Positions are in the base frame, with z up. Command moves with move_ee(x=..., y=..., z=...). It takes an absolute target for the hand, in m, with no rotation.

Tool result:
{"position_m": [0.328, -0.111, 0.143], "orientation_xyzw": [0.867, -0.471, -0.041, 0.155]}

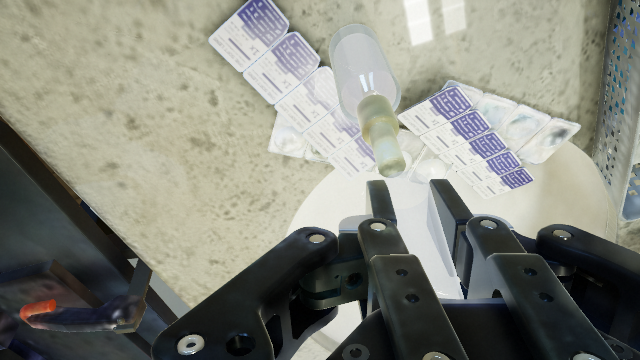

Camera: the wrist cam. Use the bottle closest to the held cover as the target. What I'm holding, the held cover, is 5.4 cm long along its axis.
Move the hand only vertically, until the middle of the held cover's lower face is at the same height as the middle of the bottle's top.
move_ee(x=0.328, y=-0.111, z=0.130)
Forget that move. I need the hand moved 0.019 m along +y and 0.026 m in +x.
move_ee(x=0.354, y=-0.092, z=0.143)
